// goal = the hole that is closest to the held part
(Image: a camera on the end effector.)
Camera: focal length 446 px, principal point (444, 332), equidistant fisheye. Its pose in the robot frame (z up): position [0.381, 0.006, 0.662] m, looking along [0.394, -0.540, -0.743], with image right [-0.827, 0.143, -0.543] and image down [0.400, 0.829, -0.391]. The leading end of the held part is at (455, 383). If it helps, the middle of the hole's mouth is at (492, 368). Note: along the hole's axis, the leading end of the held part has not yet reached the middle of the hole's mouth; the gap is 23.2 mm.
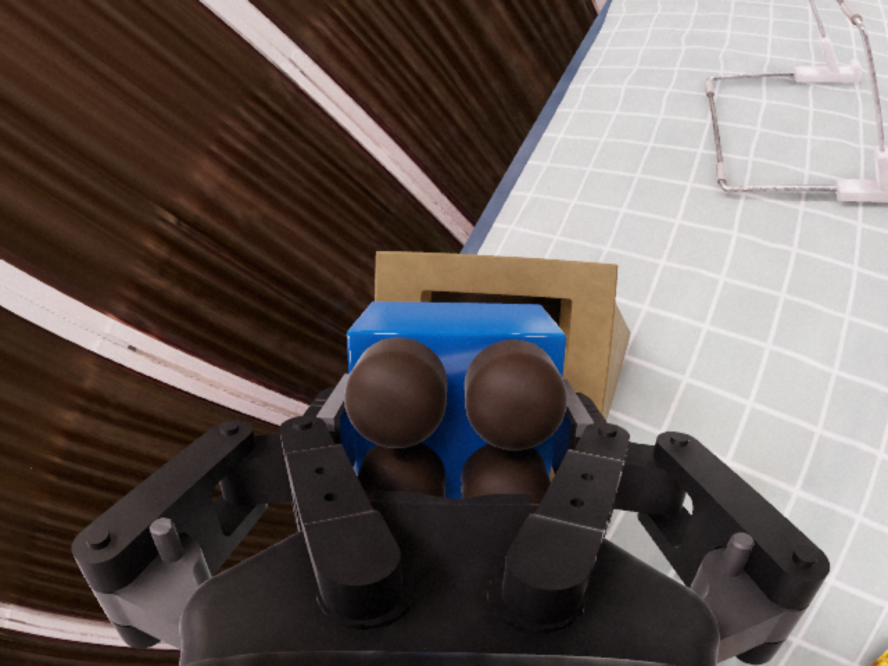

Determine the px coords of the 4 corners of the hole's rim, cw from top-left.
(421, 290), (572, 298), (557, 441), (416, 431)
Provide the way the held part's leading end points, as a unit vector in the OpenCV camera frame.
[0.03, -0.28, 0.96]
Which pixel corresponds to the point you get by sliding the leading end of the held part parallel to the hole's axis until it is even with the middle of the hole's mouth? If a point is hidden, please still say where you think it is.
(460, 367)
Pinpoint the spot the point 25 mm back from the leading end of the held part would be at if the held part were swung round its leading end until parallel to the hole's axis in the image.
(447, 404)
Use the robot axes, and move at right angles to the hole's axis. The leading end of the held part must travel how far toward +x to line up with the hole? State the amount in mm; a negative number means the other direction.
-11.8
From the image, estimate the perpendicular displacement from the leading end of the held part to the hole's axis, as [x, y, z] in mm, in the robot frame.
[-11.8, 3.0, -6.3]
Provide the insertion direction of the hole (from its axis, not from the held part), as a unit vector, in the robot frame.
[0.22, -0.65, -0.72]
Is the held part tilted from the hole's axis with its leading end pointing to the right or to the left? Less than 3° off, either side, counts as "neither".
Left
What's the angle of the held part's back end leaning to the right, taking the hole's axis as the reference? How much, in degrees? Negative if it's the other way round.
5
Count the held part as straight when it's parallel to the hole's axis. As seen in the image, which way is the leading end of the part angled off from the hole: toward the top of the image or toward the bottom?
top
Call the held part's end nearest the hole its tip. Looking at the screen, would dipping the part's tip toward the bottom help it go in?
Yes
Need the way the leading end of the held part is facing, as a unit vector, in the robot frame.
[0.25, -0.75, -0.62]
